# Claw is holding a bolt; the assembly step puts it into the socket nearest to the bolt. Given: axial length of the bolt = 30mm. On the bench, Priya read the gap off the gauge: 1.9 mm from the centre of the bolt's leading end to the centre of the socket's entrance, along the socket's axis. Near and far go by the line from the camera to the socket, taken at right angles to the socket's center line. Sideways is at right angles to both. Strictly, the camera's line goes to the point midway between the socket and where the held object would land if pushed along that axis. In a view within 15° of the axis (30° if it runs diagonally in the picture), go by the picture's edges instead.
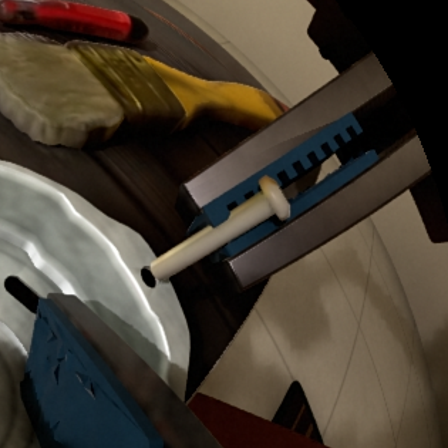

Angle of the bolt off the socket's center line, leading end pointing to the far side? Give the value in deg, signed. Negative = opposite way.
-20
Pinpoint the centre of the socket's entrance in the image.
[150, 276]
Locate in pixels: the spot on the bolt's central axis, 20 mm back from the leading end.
[237, 222]
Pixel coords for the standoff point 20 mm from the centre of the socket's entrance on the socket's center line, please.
[213, 230]
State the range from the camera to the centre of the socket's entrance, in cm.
8.1 cm
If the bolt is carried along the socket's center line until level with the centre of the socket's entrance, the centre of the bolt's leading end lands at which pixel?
[149, 276]
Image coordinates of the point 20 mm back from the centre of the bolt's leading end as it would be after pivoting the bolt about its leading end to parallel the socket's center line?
[220, 224]
